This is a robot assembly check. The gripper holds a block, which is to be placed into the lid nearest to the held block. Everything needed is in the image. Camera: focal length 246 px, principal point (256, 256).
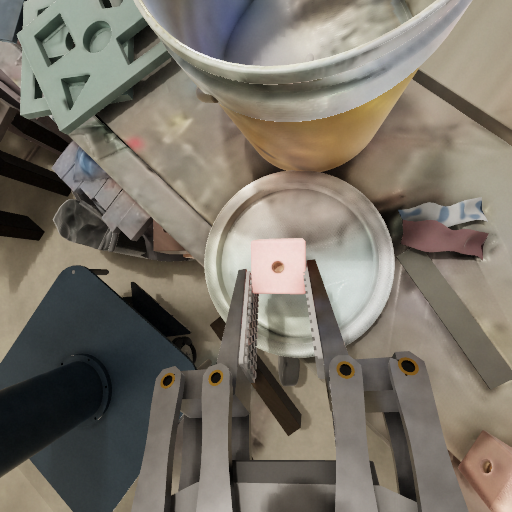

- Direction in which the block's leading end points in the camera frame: [0.16, -0.10, 0.98]
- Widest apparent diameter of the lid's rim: 163 px
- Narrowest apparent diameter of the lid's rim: 159 px
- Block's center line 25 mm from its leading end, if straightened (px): (277, 258)
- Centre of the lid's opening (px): (292, 261)
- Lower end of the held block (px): (281, 261)
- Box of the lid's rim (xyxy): [216, 184, 378, 343]
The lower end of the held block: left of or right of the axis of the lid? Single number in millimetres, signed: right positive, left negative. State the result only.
-6.9
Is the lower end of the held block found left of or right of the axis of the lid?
Left
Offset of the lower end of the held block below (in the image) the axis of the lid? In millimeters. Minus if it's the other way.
0.3
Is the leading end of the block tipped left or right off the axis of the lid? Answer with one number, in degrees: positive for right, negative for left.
-2
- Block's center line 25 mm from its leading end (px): (278, 266)
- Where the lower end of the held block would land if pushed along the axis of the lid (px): (282, 261)
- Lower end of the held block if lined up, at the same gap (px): (291, 260)
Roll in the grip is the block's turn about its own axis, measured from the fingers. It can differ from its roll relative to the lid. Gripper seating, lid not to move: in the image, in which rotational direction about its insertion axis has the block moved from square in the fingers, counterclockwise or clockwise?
Clockwise
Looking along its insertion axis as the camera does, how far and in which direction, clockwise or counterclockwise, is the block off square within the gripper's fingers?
It's 8° clockwise off square in the fingers.
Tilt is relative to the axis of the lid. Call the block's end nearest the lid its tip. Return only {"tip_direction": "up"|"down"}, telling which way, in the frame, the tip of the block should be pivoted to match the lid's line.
{"tip_direction": "down"}
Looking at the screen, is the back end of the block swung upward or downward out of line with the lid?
downward
